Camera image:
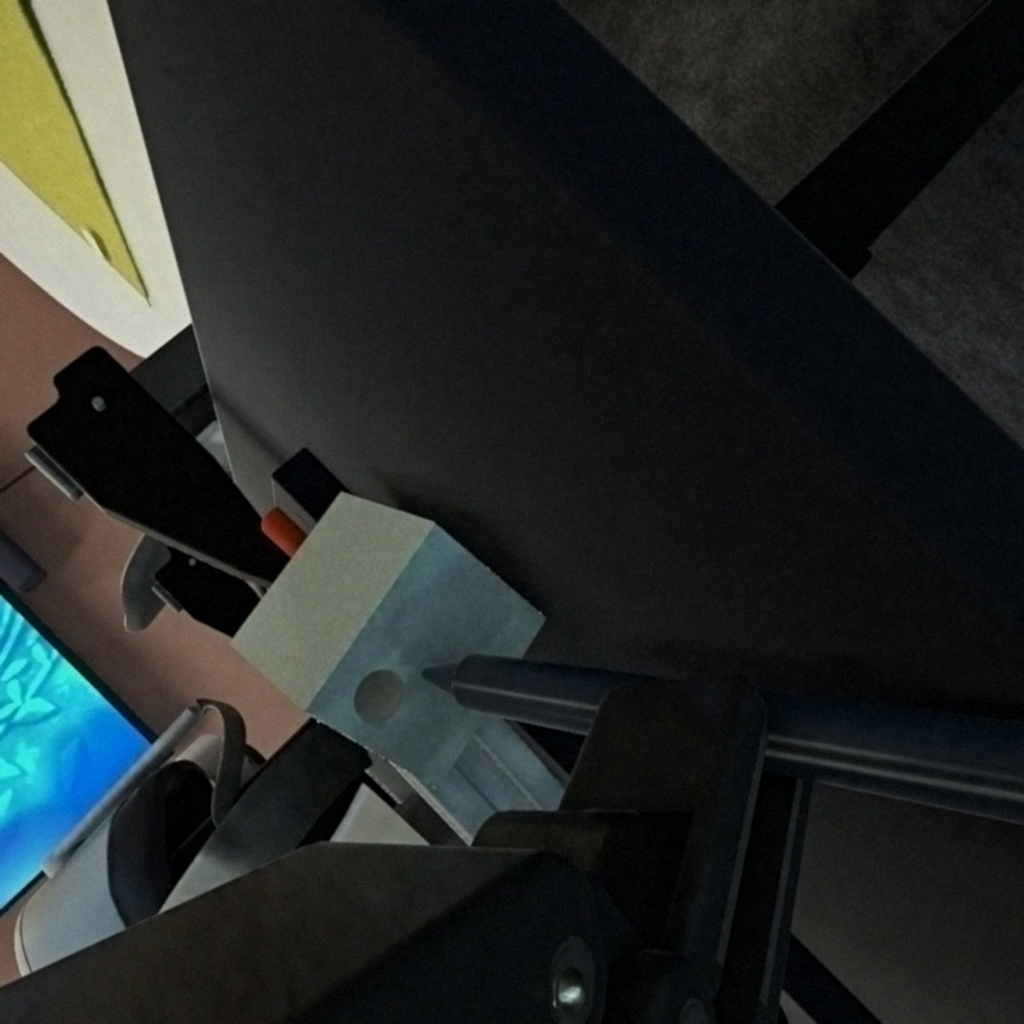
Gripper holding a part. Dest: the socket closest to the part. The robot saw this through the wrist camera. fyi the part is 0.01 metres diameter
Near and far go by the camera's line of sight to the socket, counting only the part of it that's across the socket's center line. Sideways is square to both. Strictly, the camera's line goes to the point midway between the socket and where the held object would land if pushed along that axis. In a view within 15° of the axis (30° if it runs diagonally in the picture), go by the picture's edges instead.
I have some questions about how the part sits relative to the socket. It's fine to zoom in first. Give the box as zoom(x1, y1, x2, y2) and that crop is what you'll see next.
zoom(340, 500, 610, 770)
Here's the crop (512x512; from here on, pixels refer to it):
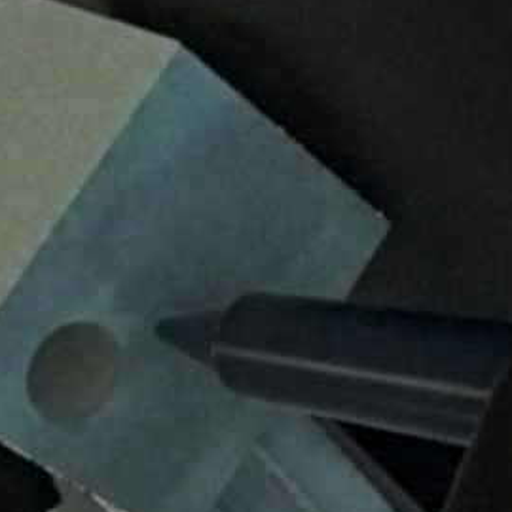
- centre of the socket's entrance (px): (74, 372)
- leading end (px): (160, 329)
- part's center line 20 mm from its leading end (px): (295, 351)
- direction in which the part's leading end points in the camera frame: [-0.69, 0.04, 0.73]
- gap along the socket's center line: 0.0094 m
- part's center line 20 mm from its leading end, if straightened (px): (271, 398)

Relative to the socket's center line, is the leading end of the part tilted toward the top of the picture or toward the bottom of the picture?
down

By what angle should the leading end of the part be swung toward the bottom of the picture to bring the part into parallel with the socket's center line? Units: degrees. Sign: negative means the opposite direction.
-13

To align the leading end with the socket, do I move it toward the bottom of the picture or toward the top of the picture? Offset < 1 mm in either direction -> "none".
down

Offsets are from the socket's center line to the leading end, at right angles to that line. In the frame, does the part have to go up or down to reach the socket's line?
It has to go down in the frame.
